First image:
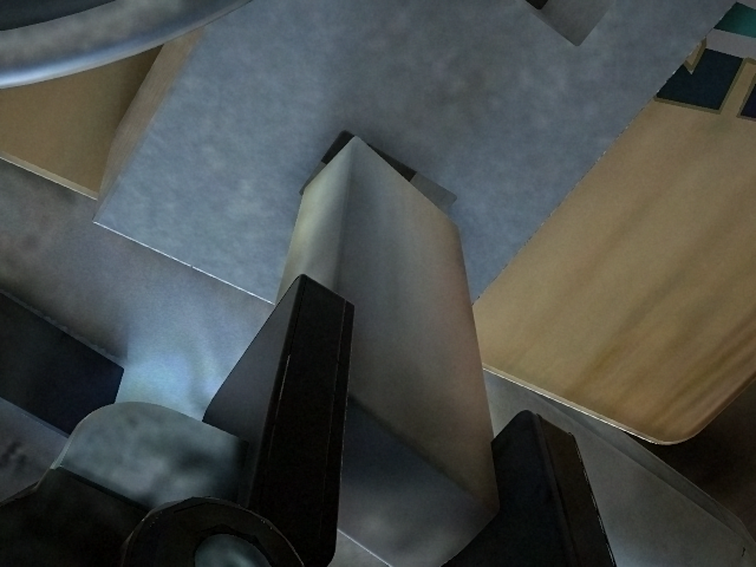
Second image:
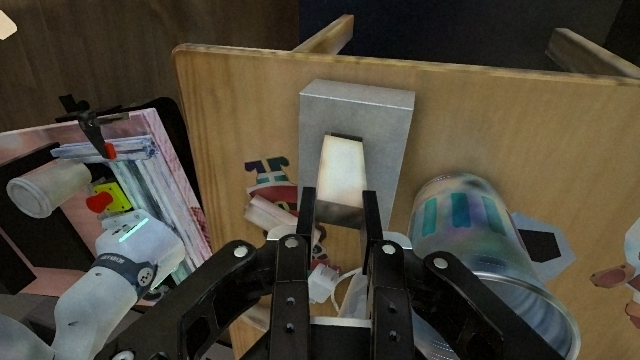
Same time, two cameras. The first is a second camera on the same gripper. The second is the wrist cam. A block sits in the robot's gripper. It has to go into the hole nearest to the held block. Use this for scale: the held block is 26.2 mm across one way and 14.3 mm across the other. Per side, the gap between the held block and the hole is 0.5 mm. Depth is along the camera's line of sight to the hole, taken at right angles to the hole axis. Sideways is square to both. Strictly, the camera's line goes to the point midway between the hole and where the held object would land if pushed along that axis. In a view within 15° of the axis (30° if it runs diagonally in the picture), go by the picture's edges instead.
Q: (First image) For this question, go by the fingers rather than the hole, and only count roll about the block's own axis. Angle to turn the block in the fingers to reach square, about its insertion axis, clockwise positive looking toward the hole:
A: -9°
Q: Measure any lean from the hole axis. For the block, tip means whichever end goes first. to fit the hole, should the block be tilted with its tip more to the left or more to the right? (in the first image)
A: left
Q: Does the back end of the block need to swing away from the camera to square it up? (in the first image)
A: Yes
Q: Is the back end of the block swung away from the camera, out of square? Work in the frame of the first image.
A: No
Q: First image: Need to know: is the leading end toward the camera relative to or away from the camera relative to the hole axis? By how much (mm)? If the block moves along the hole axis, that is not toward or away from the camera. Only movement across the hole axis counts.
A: toward, 0.4 mm
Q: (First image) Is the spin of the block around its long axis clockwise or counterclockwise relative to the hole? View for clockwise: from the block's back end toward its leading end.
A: clockwise
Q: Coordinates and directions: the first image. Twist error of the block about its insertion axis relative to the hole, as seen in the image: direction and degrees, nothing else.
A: clockwise 8°
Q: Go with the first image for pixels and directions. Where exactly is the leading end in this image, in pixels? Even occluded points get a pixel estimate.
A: (382, 208)
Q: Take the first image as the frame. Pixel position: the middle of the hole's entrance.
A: (379, 195)
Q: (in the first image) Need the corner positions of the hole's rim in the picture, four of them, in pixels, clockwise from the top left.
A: (343, 128), (458, 196), (412, 254), (297, 193)
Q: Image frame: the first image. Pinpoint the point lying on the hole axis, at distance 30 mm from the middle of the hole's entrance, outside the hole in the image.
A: (408, 284)
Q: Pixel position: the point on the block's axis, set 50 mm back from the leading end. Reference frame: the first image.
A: (377, 356)
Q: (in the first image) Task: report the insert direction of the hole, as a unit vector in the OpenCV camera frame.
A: [-0.15, -0.56, 0.81]
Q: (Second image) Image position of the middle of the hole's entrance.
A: (342, 144)
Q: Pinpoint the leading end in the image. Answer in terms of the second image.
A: (341, 147)
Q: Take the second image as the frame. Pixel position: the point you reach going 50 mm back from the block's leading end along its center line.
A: (340, 187)
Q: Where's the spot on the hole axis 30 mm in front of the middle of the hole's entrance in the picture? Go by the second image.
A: (332, 163)
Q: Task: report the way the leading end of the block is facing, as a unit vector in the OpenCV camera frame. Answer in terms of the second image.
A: [0.07, -0.53, 0.85]
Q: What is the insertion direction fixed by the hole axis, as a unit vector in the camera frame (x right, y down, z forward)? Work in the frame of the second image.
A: [0.27, -0.50, 0.82]
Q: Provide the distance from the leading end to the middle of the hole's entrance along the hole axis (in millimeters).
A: 5.5 mm
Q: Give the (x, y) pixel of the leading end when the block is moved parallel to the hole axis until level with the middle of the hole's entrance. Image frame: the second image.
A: (343, 144)
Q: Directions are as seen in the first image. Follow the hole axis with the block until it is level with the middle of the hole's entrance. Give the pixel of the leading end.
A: (377, 193)
